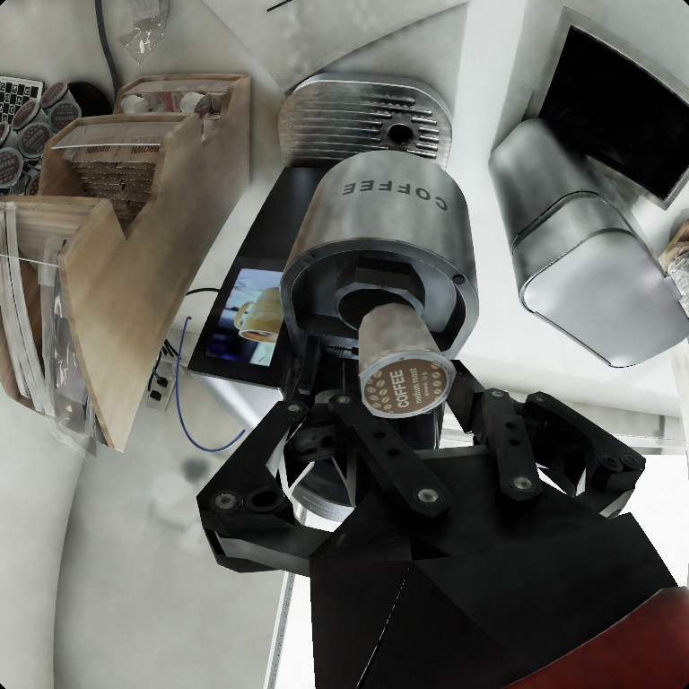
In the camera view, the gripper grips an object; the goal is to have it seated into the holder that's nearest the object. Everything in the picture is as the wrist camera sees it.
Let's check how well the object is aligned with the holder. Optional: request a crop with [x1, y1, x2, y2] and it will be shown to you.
[310, 250, 490, 430]
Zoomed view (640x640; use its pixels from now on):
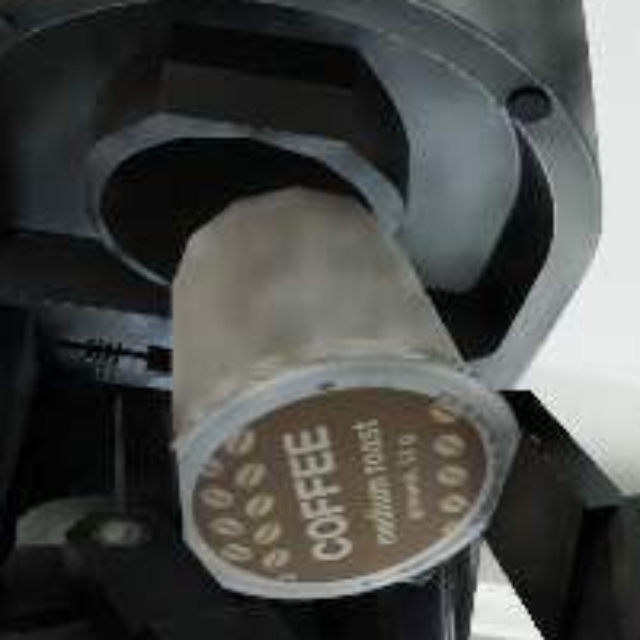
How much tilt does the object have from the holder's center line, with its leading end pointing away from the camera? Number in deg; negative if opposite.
16
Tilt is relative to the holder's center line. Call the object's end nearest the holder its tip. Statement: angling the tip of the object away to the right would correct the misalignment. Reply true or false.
true
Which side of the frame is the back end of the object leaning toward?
Right
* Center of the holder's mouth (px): [237, 223]
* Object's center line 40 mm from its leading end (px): [336, 469]
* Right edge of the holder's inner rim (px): [376, 240]
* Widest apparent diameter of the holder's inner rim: 278 px
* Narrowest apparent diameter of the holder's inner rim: 160 px
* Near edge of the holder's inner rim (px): [245, 134]
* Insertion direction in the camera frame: [0.16, -0.86, 0.49]
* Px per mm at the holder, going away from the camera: 3.5
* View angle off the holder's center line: 55°
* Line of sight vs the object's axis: 43°
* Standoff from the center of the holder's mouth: 9.2 mm
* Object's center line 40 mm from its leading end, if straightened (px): [260, 508]
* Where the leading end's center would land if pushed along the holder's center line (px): [291, 230]
